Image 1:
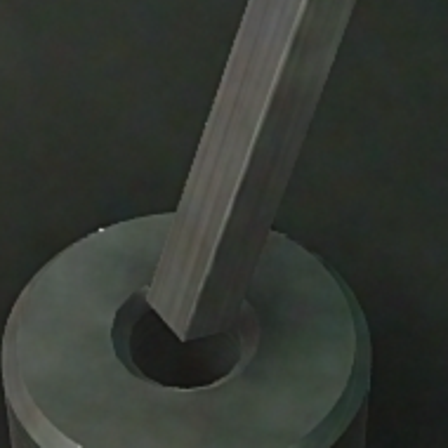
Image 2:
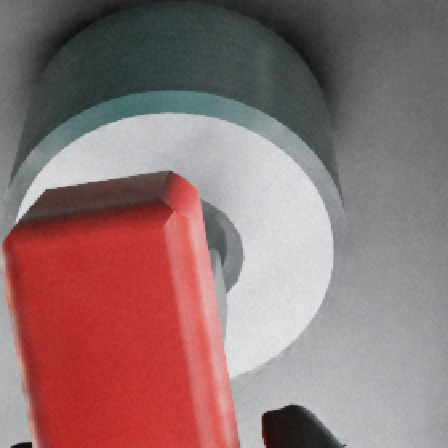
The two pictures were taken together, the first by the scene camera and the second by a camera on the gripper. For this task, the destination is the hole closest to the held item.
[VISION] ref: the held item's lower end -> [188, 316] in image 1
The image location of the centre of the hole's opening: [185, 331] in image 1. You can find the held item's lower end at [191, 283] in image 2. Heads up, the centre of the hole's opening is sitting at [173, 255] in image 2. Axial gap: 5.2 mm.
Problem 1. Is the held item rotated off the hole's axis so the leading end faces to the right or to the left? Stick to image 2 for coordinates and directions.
Right

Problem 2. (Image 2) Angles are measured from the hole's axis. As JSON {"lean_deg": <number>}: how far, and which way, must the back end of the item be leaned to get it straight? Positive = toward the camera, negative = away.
{"lean_deg": -20}

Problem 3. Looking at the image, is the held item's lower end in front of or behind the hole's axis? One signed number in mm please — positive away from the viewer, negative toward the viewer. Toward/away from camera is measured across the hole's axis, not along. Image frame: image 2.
+0.6
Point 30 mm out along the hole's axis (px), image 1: [181, 141]
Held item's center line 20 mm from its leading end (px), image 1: [239, 174]
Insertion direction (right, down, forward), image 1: [0.02, 0.81, 0.58]
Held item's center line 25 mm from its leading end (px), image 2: [179, 339]
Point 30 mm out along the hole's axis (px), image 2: [166, 408]
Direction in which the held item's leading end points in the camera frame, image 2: [0.03, -0.08, 1.00]
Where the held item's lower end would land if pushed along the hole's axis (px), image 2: [191, 260]
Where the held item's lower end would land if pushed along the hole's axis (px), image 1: [188, 347]

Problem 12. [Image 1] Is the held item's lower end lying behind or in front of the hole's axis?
In front
